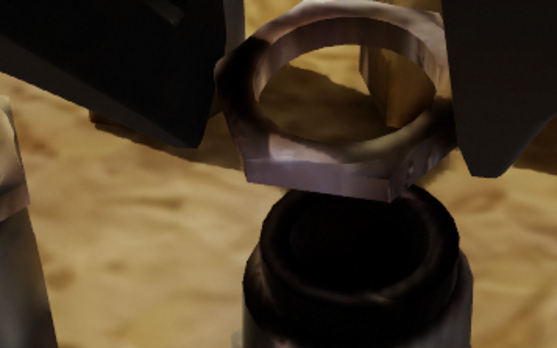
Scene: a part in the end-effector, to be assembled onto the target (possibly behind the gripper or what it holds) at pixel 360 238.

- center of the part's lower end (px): [348, 105]
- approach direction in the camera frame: [-0.06, 0.73, 0.69]
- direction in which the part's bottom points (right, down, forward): [0.01, 0.67, 0.74]
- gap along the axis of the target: 10.8 mm
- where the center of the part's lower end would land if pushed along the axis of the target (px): [346, 181]
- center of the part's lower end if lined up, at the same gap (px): [362, 162]
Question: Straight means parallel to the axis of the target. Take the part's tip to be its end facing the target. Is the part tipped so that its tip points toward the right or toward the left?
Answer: Its tip points toward the right.
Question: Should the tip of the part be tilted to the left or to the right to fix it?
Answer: The tip should be tilted to the left.
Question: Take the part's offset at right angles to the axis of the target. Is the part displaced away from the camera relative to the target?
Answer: Yes
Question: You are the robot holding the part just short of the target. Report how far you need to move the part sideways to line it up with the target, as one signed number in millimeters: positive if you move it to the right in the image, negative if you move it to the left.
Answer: +1.6 mm
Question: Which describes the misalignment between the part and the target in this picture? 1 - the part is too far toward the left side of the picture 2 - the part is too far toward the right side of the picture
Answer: 1
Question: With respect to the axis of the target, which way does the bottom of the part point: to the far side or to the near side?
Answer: far side
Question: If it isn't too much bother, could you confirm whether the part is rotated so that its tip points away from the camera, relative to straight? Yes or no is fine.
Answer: Yes
